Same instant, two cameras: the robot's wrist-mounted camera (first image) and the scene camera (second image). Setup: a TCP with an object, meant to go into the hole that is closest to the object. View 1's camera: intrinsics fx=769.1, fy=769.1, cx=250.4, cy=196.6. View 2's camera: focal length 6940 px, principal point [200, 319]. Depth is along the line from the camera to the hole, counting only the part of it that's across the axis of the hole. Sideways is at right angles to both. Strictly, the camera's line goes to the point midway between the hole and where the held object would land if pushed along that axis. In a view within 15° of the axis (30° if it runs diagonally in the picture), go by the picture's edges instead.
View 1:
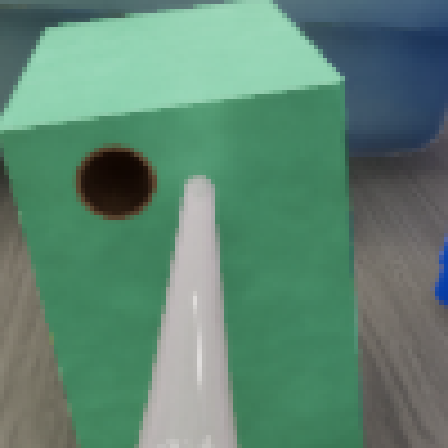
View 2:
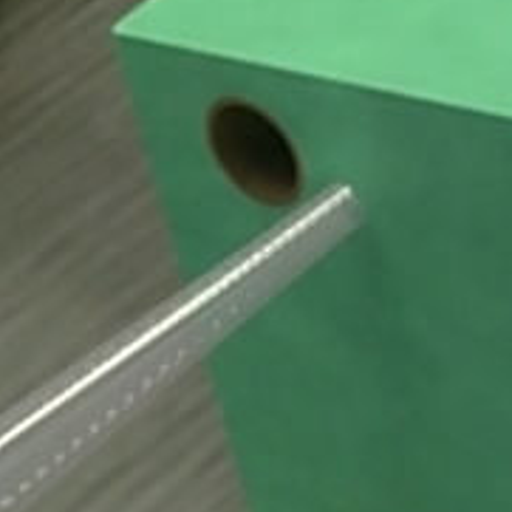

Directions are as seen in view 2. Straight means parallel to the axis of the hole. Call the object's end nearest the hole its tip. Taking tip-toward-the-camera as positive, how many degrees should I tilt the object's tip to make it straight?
-6.5 degrees
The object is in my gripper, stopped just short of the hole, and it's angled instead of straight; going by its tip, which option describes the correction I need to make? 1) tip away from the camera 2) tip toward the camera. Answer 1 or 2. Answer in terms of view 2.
1
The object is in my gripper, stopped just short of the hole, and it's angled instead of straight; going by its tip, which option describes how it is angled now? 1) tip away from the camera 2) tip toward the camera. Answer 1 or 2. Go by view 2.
2
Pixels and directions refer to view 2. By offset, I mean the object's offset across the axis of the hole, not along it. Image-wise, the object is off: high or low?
Low
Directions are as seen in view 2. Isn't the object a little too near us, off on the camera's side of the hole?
Yes
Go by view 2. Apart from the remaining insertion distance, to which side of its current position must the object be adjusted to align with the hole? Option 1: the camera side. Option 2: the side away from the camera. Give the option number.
2
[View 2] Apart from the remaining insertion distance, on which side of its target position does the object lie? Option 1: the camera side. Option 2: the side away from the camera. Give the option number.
1
